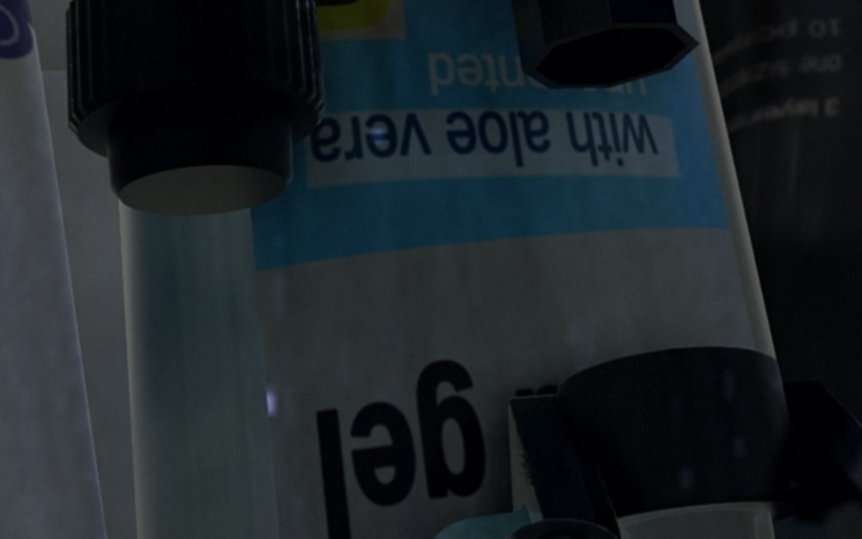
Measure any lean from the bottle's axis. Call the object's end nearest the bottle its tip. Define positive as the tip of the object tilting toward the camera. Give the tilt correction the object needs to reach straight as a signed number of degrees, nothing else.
6
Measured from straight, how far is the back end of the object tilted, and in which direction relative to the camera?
6°, toward the camera
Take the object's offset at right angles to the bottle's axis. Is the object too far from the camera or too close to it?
Too far from the camera, by 13.1 mm.
